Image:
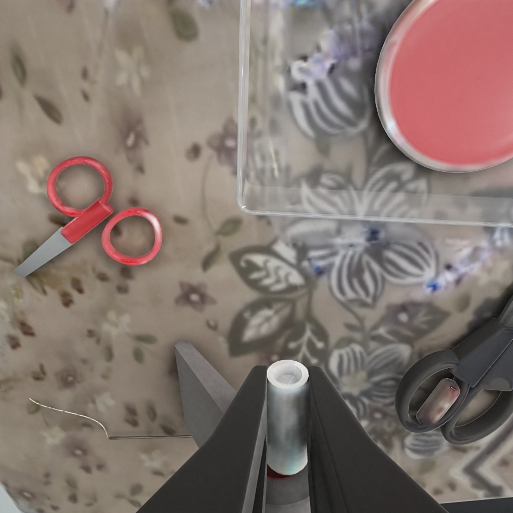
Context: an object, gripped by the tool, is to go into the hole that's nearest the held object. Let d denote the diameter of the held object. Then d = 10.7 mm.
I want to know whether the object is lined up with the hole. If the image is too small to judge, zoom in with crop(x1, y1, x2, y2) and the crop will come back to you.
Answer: crop(160, 293, 380, 513)
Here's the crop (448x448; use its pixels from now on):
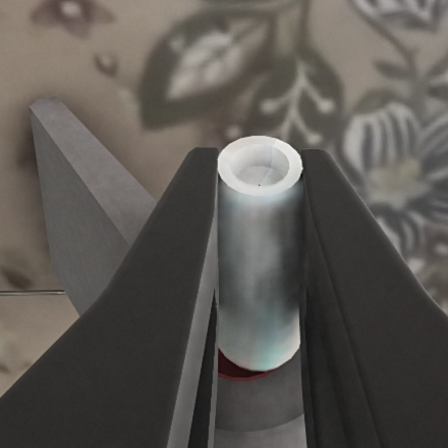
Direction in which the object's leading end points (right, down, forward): [0.02, 0.88, 0.48]
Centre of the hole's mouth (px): [240, 336]
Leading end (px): [257, 337]
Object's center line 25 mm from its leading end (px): [259, 186]
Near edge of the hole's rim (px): [239, 378]
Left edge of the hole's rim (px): [194, 334]

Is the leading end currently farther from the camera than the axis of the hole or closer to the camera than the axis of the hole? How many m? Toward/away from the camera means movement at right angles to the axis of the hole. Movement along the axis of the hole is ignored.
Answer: Closer, 0.002 m

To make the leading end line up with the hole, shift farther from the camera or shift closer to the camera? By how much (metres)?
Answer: Farther, 0.002 m
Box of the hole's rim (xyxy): [194, 298, 286, 377]
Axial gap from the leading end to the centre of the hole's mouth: 0.002 m

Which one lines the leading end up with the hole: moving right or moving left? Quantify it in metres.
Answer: Left, 0.002 m

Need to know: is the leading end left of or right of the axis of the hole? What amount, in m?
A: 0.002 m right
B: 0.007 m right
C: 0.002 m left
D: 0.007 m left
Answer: A

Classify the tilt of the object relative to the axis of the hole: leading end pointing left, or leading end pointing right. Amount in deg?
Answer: 0 deg
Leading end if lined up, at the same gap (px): [240, 323]
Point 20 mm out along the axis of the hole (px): [239, 220]
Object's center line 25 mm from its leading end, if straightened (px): [258, 185]
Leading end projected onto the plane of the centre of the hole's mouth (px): [257, 350]
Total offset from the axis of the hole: 0.003 m
